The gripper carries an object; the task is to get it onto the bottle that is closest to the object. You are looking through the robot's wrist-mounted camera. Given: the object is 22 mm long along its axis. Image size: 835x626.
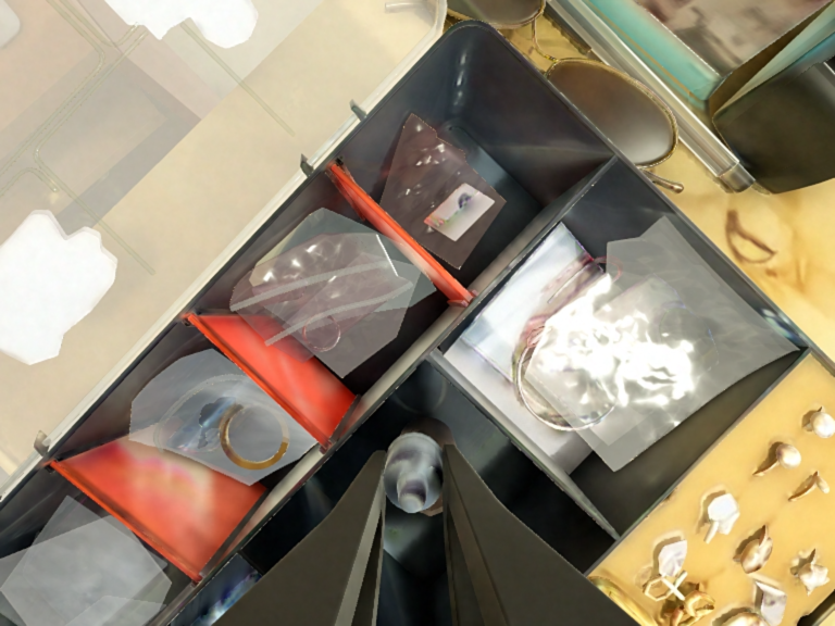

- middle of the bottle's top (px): (430, 494)
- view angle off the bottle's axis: 28 degrees
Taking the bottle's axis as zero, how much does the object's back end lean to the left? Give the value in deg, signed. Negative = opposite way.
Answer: 1
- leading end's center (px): (415, 460)
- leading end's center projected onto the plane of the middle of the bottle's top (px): (415, 459)
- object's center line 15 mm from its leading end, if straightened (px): (414, 487)
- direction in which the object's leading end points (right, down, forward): [0.02, -0.04, 1.00]
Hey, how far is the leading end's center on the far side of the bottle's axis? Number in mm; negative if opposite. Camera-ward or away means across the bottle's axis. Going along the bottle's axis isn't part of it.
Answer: -10.3
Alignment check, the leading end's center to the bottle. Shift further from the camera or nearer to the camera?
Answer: further
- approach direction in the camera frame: [0.00, -0.04, 1.00]
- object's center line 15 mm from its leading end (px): (413, 486)
